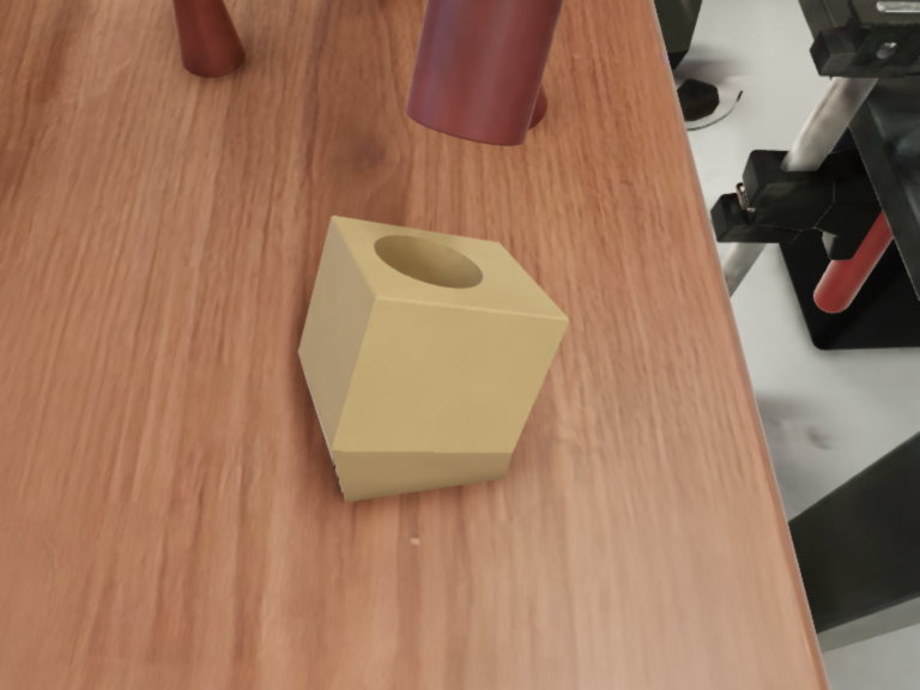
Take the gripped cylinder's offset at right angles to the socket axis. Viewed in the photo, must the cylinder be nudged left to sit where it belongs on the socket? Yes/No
No

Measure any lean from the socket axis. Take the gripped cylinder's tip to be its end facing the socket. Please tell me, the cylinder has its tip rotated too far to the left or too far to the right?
Too far to the right.

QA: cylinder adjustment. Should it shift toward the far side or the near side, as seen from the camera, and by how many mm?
Far side, 3.9 mm
